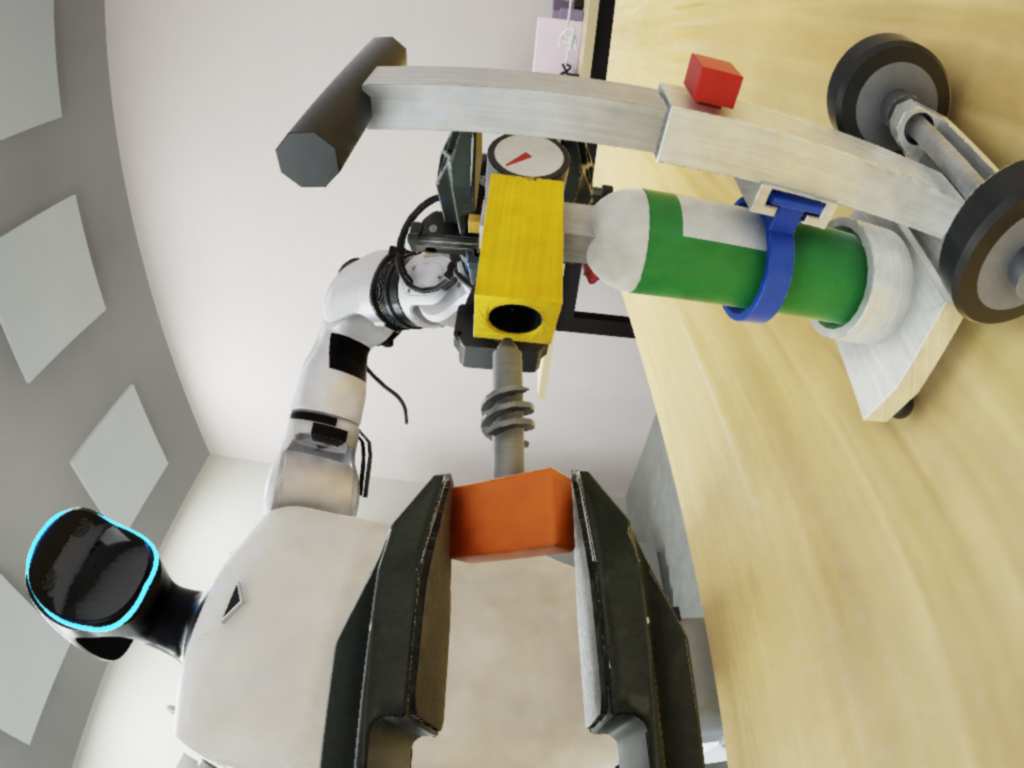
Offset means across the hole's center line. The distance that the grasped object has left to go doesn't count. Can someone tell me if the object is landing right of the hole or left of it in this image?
It's landing left of it.
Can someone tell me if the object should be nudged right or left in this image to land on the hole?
It should be nudged right.
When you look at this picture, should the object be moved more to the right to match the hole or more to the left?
right
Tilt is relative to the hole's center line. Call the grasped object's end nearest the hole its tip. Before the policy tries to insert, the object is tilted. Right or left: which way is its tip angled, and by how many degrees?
Left, 3.6 degrees
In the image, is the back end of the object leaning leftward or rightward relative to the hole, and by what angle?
Rightward, 3.6°
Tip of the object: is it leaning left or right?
Left.
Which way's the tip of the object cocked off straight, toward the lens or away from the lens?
Away
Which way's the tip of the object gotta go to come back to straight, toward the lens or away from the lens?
Toward
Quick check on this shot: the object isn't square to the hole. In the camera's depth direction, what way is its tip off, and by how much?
Away from the camera, 3.8°
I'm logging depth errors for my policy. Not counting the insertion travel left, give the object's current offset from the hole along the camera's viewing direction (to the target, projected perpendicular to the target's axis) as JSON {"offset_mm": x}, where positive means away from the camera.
{"offset_mm": 3.8}
